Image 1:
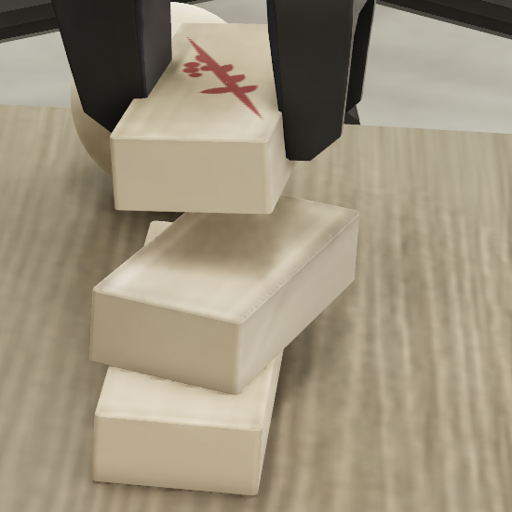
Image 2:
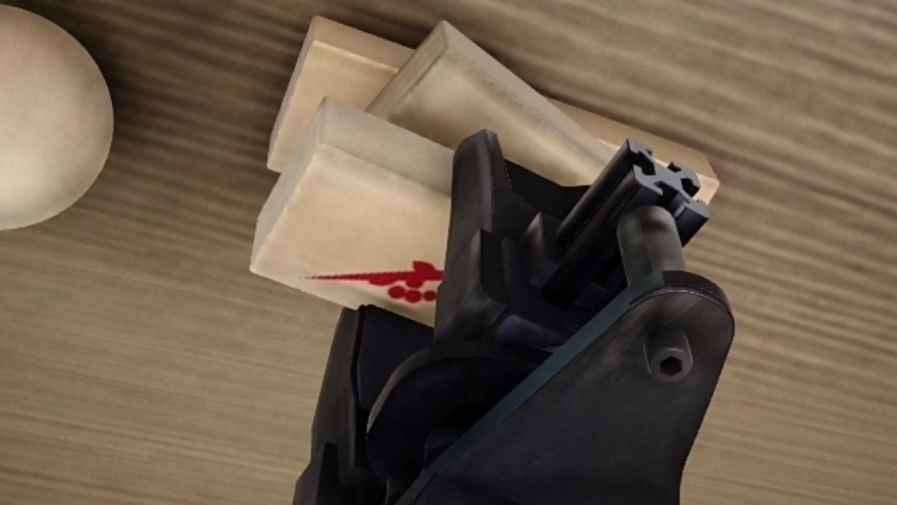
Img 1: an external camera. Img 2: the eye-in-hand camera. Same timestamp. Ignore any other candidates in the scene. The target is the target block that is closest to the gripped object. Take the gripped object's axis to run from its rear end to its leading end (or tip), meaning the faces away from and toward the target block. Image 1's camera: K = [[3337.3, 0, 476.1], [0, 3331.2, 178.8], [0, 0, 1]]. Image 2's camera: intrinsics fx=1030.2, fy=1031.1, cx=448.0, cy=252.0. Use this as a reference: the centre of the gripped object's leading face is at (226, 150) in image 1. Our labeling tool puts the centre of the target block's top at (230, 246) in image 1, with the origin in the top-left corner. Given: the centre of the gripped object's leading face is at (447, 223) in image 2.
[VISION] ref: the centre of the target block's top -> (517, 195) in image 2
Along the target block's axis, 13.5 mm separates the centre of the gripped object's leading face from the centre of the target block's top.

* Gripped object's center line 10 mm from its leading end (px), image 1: (223, 100)
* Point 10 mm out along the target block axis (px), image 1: (234, 197)
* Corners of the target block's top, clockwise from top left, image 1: (88, 286), (220, 179), (363, 209), (242, 321)
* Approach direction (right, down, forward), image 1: [-0.09, 0.93, 0.36]
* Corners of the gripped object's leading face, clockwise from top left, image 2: (325, 92), (633, 228), (547, 330), (256, 218)
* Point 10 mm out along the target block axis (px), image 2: (524, 223)
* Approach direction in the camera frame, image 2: [-0.07, -0.55, 0.83]
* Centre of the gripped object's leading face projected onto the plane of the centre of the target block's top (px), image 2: (442, 186)
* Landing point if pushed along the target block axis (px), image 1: (221, 216)
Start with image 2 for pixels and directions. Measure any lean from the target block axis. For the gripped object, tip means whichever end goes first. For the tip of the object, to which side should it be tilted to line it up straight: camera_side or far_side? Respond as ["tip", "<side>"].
["tip", "far_side"]
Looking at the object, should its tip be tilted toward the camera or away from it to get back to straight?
away
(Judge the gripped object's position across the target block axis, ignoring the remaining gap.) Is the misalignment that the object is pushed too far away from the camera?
No
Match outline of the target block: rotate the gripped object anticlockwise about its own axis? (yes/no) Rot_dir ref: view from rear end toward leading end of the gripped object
No
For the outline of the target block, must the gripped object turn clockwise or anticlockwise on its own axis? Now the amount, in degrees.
11 degrees clockwise
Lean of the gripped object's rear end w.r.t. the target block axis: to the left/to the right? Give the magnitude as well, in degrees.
3 degrees left
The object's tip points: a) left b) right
b
